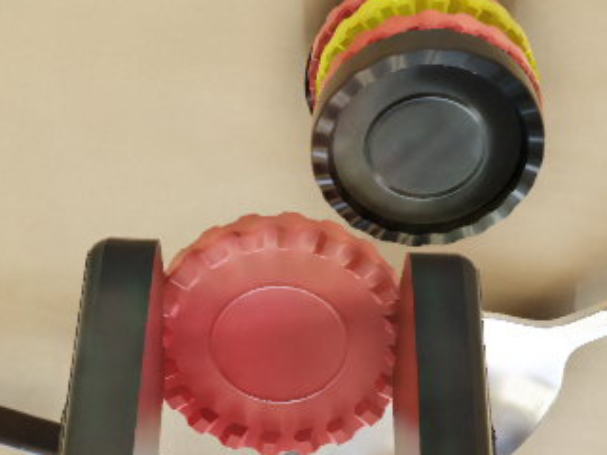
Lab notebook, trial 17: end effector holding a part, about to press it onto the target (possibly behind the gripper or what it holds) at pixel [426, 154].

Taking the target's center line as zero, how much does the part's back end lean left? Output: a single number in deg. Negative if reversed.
-2
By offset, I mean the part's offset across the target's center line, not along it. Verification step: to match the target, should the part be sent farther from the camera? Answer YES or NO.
NO
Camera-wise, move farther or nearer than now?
Nearer
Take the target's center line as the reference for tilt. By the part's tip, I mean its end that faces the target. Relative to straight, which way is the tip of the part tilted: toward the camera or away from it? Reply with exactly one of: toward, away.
away
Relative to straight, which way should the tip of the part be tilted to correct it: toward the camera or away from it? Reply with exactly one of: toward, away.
toward
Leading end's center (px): [279, 327]
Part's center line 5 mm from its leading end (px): [279, 349]
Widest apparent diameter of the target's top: 238 px
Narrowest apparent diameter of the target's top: 199 px
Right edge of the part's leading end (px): [411, 322]
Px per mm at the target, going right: 7.4
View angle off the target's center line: 32°
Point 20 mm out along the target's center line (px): [437, 242]
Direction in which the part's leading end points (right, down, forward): [0.03, -0.46, 0.89]
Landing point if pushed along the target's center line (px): [287, 205]
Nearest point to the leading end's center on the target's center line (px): [441, 273]
